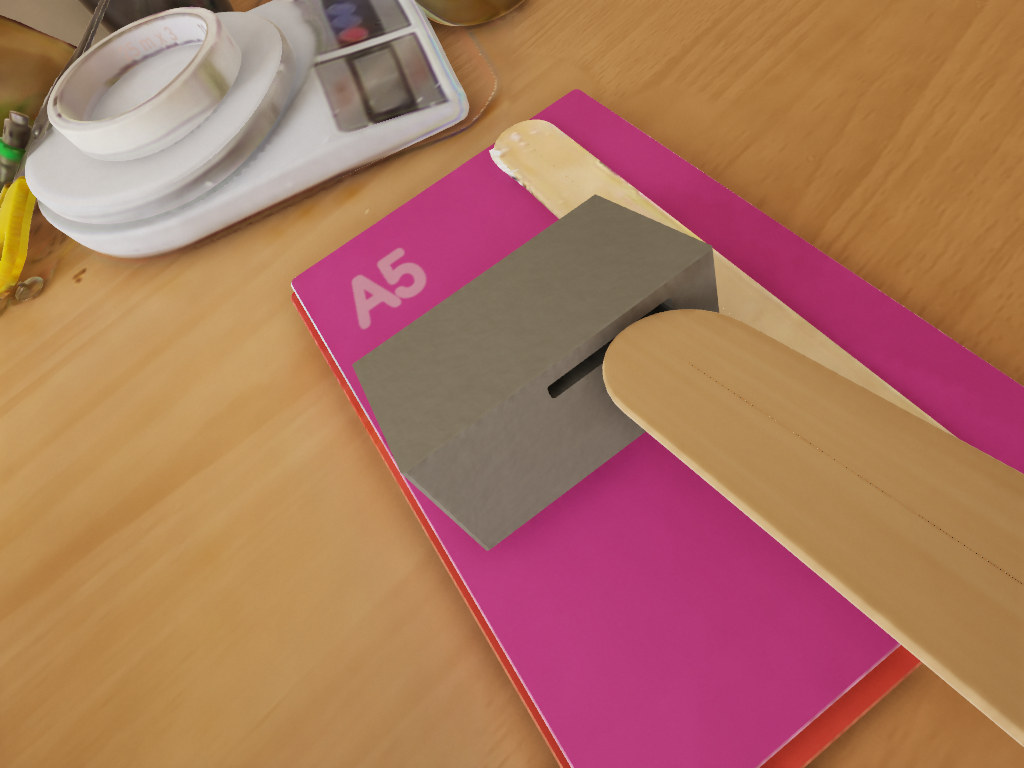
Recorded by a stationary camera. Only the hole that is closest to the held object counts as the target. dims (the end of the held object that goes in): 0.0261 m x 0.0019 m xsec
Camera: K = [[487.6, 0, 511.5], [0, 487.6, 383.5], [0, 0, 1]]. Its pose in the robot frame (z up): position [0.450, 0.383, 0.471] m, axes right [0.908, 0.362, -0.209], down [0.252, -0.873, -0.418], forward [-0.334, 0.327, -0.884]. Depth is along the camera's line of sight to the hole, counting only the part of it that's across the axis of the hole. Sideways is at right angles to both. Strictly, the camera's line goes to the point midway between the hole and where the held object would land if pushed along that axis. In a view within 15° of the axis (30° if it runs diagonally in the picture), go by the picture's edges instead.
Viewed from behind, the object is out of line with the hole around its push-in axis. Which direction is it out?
Clockwise

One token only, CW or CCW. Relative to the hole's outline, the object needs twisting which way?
CCW

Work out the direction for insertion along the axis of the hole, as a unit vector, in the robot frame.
[-0.79, 0.53, -0.31]

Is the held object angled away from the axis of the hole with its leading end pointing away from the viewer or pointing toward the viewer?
toward

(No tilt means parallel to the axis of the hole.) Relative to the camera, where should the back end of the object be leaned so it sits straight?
Toward the camera

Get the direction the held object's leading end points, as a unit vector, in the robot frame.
[-0.84, 0.49, -0.23]

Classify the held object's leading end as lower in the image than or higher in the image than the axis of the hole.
higher

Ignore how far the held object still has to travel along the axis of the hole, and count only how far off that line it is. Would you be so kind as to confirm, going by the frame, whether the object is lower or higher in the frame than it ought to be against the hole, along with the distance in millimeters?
Higher, 5 mm

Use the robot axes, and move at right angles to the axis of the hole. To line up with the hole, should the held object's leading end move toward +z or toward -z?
-z

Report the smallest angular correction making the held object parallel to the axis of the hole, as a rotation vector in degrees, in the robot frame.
[-2, -4, -3]

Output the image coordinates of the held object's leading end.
[630, 327]

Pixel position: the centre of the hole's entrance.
[611, 348]

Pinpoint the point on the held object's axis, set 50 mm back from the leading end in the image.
[956, 548]

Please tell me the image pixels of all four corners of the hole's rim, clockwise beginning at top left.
[546, 387], [671, 295], [674, 310], [552, 400]

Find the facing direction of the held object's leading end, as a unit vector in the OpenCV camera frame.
[-0.54, -0.54, 0.64]

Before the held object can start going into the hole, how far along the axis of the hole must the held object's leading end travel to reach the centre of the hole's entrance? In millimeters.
1 mm

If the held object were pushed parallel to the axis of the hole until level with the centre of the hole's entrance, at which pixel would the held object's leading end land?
[625, 324]

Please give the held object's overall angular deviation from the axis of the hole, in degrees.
6°

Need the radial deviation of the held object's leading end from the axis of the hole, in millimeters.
5 mm
